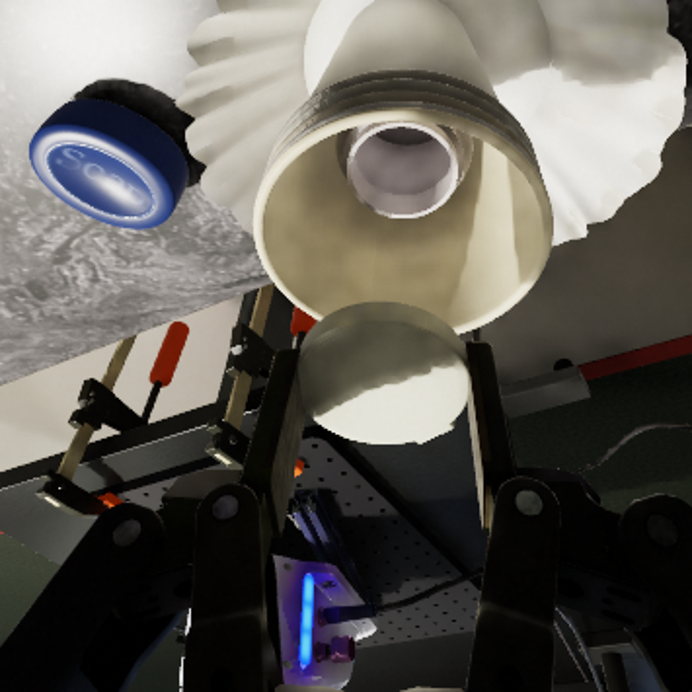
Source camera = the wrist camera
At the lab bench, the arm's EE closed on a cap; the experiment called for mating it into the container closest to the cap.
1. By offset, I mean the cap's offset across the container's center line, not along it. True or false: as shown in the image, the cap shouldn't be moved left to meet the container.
True
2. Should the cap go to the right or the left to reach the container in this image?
The right
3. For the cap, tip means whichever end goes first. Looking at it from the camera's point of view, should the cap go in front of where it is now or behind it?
front
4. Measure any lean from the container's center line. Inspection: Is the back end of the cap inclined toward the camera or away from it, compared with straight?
The back end is inclined 6° toward the camera.
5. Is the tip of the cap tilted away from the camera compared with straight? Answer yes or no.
yes
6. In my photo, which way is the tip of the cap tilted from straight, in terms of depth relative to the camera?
Away from the camera
